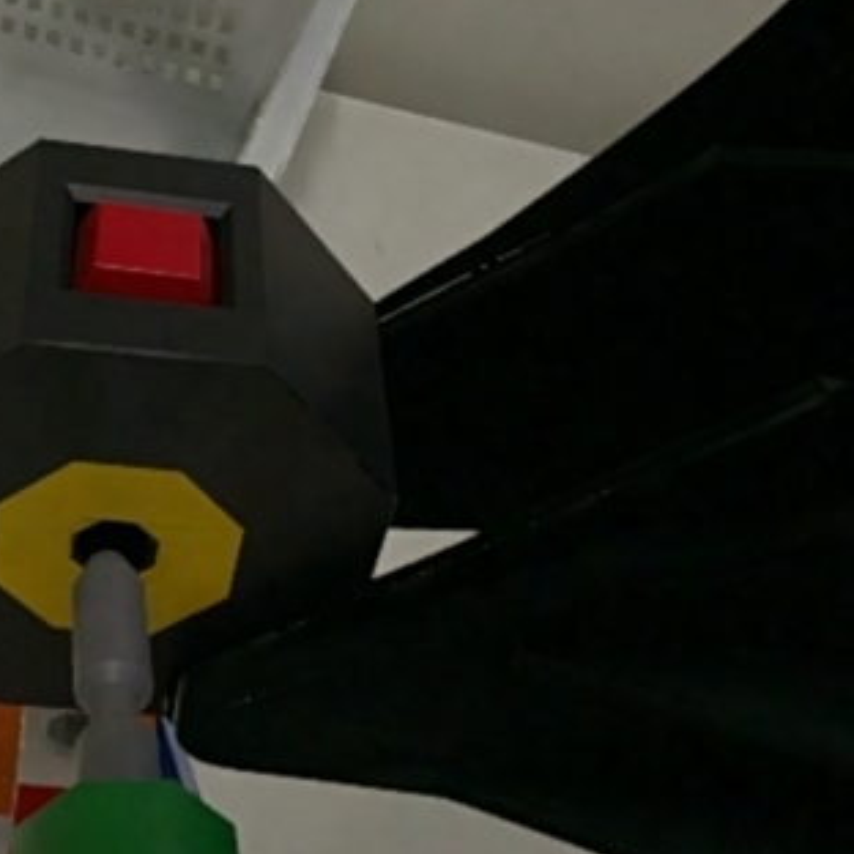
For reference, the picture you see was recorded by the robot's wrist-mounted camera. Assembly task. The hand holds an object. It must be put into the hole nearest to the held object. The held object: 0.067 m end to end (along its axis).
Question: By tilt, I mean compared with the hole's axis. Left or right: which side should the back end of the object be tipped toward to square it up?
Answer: Left
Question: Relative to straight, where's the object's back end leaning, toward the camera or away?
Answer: It's leaning toward the camera.
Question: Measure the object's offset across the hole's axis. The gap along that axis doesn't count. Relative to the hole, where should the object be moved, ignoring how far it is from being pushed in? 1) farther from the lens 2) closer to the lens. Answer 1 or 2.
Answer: 1
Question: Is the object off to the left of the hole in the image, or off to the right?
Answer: It's off to the left.
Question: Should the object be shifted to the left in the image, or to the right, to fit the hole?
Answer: It should be shifted to the right.
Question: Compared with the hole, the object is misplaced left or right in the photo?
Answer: Left
